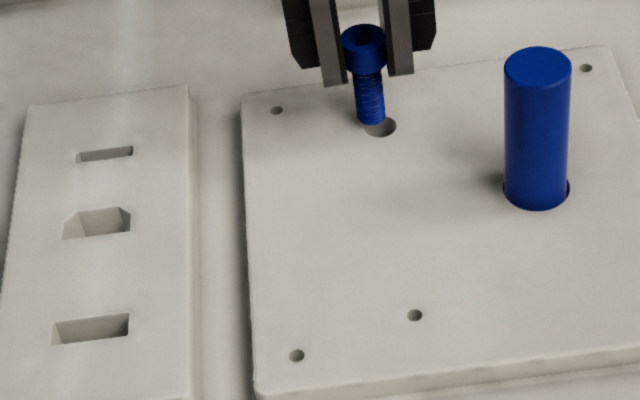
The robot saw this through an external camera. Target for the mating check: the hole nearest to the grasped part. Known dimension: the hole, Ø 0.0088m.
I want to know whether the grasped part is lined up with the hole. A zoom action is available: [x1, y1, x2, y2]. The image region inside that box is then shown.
[320, 10, 480, 170]
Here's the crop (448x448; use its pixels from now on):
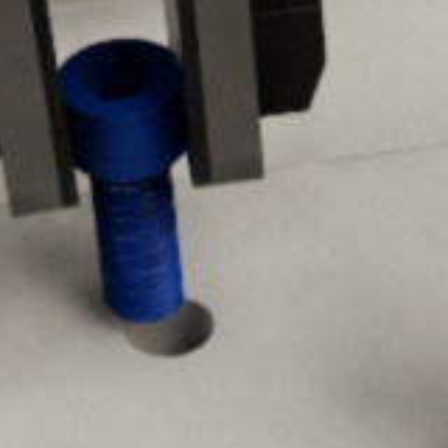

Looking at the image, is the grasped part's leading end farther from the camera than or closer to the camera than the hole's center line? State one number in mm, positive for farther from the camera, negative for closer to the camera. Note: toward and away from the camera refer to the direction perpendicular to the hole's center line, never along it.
+3

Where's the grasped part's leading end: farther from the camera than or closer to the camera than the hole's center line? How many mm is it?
Farther, 3 mm
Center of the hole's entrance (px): (168, 326)
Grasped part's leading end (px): (144, 298)
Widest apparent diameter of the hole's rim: 88 px
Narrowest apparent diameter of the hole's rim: 57 px
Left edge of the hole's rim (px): (124, 330)
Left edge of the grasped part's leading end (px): (104, 302)
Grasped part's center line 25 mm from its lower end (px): (122, 102)
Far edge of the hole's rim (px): (165, 296)
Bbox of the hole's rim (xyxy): [125, 297, 212, 355]
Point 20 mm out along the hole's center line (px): (153, 172)
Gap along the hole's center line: 2 mm
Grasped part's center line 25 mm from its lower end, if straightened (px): (123, 104)
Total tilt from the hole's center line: 1 degree
